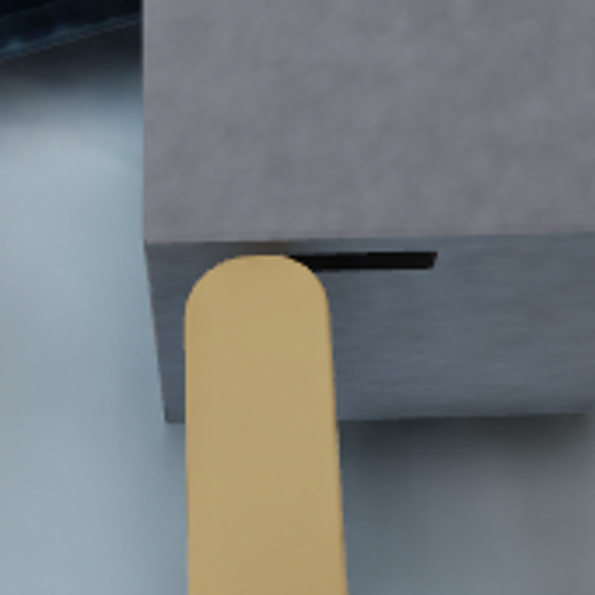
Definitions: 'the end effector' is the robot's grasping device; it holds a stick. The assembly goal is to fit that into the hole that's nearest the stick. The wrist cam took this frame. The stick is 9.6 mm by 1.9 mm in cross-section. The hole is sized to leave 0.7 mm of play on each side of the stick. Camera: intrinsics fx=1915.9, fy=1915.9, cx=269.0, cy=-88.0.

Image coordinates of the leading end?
(255,261)
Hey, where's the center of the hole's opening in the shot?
(356,261)
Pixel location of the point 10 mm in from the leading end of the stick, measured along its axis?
(260,400)
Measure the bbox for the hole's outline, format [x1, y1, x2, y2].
[276, 250, 437, 272]
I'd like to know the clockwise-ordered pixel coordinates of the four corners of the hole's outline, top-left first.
(277,254), (437,250), (433,268), (276,272)
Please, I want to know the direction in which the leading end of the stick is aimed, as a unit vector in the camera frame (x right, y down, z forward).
[-0.04, -0.79, 0.62]
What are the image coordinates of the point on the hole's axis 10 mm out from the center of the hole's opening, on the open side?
(364,403)
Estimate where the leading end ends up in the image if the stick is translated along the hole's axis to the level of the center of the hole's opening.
(255,248)
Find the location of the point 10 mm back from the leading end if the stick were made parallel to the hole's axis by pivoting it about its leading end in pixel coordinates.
(259,406)
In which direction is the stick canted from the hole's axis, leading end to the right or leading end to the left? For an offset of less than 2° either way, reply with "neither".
neither
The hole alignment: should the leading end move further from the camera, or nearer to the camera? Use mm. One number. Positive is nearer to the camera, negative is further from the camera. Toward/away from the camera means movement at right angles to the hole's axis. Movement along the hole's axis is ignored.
-3.2
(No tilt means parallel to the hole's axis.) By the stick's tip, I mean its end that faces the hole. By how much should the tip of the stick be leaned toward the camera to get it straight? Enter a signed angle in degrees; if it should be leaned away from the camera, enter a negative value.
6°
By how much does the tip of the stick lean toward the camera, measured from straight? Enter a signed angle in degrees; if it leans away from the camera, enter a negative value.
-6°
